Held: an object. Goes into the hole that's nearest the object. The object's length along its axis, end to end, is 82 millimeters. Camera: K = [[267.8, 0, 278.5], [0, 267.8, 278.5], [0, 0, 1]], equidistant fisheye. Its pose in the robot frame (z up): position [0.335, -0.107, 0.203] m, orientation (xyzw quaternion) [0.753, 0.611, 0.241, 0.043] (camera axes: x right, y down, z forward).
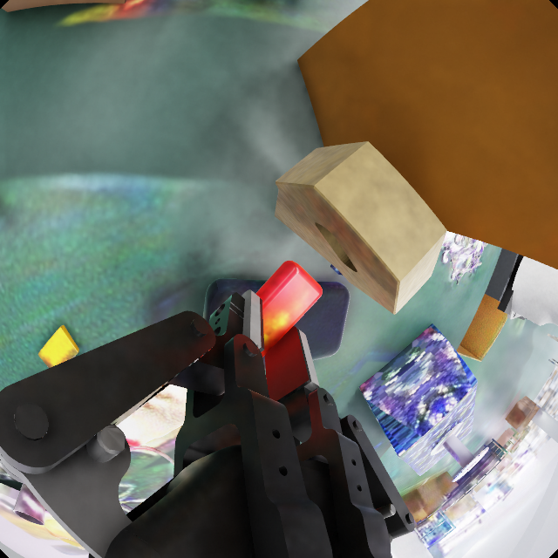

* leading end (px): (308, 273)
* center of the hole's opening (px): (336, 248)
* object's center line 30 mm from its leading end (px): (266, 320)
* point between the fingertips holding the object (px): (263, 332)
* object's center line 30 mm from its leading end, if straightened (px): (261, 316)
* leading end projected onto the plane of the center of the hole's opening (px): (335, 249)
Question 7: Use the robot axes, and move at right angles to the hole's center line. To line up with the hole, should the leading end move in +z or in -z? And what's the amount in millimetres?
+z, 3.2 mm
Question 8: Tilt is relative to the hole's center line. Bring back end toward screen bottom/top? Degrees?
Toward screen top, 5°
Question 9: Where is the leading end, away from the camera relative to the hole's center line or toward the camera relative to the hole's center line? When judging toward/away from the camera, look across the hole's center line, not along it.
away
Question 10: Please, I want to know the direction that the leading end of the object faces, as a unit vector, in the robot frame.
[-0.60, 0.80, -0.01]
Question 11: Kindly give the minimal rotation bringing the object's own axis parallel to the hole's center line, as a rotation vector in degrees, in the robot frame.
[1, 0, -6]
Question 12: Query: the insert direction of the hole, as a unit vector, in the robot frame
[-0.51, 0.86, 0.00]
